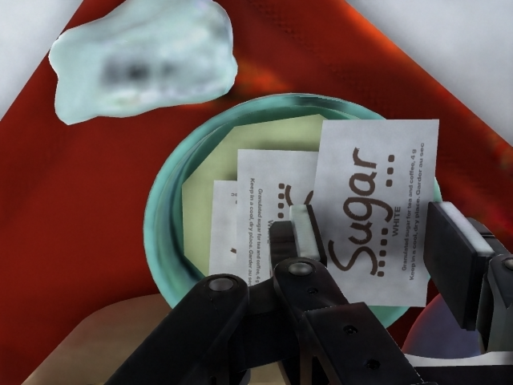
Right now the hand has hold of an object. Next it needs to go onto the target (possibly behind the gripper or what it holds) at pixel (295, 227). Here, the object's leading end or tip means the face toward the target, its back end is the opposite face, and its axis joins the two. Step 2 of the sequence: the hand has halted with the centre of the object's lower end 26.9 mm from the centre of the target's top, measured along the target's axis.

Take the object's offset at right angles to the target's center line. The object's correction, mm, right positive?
-25 mm
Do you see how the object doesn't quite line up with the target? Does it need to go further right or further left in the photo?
It needs to go further left.
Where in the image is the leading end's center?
[370, 220]
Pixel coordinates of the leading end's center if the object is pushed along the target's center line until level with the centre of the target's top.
[354, 185]
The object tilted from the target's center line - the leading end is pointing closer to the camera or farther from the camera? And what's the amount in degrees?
Farther, 1°
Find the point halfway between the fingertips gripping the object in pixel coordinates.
[365, 233]
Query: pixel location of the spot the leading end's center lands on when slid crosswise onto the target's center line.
[301, 267]
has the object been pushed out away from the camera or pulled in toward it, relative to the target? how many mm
pulled in toward the camera, 10 mm
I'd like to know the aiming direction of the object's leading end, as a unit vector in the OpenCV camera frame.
[-0.01, -0.41, 0.91]
